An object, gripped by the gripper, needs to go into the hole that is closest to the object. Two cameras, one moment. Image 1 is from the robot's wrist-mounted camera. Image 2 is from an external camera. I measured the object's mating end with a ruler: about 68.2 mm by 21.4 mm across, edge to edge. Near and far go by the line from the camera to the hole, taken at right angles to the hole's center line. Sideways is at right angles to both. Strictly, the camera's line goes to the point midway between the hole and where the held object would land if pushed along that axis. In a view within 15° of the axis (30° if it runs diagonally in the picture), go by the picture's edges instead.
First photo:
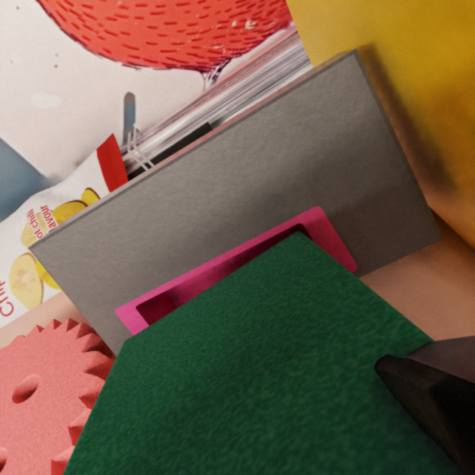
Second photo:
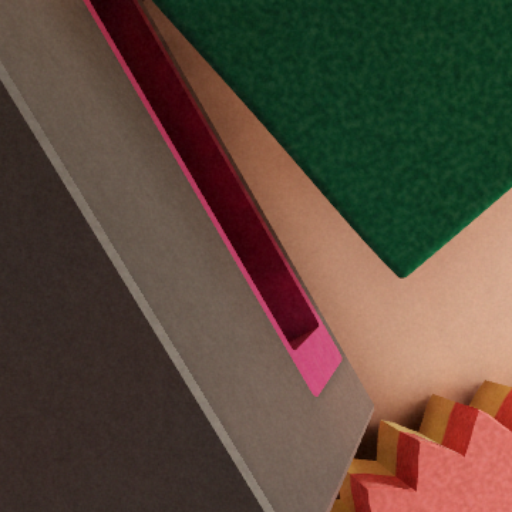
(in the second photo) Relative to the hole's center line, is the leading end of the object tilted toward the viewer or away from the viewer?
Away

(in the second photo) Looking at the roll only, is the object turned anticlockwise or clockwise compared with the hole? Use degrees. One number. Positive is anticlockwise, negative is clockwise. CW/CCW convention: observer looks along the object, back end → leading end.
2

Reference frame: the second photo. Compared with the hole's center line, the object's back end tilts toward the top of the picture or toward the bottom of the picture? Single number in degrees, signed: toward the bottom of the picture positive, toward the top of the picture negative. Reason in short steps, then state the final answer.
Leading end at (271, 116)
20 mm back along its center line: (360, 33)
If it were straight, that would be at (376, 57)
The difference has a component of 28.9 px toward the top of the picture
At about 6.54 px/mm, that's 28.9 / 6.54 = 4.4 mm
Its back end leans asin(4.4 / 20) = 13° that way, so its leading end points toward the bottom of the picture
=> -13
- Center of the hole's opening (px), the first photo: (230, 290)
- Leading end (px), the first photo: (229, 310)
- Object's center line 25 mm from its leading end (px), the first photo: (233, 344)
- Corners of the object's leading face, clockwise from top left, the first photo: (123, 340), (301, 226), (334, 279), (161, 389)
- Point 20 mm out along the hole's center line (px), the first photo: (225, 322)
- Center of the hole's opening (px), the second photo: (204, 159)
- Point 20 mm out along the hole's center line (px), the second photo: (308, 101)
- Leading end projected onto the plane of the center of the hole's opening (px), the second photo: (202, 155)
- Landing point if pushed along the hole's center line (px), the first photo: (232, 290)
